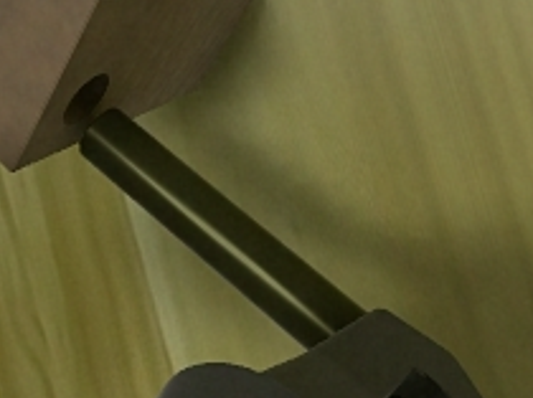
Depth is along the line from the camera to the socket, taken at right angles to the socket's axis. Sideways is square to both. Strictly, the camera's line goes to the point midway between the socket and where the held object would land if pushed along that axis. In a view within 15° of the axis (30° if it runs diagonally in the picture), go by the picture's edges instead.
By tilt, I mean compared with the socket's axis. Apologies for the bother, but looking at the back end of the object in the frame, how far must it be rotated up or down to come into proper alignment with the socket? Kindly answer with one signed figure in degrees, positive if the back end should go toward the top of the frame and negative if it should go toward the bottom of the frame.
-2°
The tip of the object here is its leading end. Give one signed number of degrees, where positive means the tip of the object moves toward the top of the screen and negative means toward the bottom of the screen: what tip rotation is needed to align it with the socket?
2
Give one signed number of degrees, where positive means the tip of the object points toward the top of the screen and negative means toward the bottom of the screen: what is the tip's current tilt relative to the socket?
-2
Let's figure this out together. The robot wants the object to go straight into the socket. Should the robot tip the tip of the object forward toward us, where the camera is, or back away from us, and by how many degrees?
Forward toward us, 5 degrees.
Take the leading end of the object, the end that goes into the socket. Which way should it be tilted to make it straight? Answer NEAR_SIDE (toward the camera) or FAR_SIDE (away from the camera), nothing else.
NEAR_SIDE
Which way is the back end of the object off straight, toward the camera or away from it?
Toward the camera, by 5°.
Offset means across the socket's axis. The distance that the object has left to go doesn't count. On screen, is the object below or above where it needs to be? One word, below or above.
below
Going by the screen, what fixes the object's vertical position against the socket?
Bring it higher
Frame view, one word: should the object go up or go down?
up
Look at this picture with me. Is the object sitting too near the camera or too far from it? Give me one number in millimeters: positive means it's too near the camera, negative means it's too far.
-9.9 mm
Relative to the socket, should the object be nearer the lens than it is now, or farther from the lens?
Nearer
